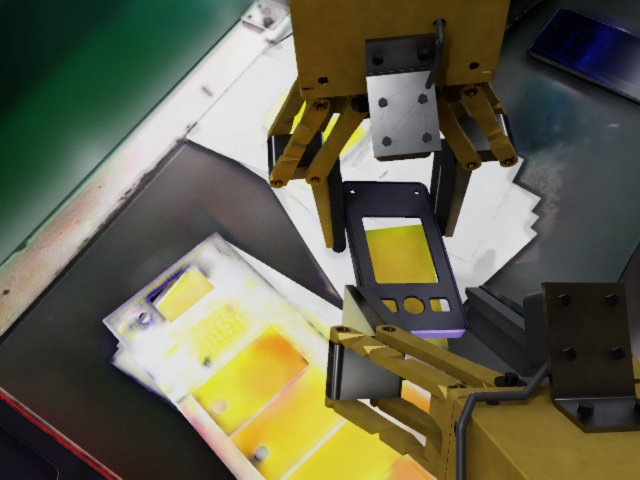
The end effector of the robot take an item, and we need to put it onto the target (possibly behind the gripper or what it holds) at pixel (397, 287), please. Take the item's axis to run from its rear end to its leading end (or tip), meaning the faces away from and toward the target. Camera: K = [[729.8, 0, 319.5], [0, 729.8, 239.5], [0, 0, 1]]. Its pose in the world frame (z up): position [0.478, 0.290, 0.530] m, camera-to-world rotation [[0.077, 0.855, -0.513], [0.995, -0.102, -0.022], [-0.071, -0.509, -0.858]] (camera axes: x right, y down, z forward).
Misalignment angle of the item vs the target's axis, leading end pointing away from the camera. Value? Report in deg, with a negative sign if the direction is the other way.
-11
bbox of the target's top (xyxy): [349, 223, 449, 358]
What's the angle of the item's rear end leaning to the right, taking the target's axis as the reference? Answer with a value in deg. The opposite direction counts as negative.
13
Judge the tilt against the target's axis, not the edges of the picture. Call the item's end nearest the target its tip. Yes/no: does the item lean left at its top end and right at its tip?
no
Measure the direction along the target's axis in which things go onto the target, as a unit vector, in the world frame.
[0.00, 0.00, -1.00]
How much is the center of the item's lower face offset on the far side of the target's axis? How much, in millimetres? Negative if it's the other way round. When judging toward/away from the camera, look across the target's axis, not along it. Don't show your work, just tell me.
7.6
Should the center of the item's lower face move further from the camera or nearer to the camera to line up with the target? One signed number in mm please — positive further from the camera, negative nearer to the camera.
-7.6
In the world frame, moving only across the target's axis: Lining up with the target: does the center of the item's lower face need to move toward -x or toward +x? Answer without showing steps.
+x
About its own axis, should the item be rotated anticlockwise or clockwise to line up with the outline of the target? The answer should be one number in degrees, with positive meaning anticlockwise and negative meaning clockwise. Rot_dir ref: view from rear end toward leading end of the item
-3
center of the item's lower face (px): (397, 257)
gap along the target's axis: 21.5 mm
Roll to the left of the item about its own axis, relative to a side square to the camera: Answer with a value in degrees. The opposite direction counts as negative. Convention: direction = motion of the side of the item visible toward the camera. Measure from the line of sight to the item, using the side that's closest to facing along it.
-28
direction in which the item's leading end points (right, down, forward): [-0.17, 0.64, 0.75]
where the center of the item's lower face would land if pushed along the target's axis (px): (396, 276)
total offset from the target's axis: 7.6 mm
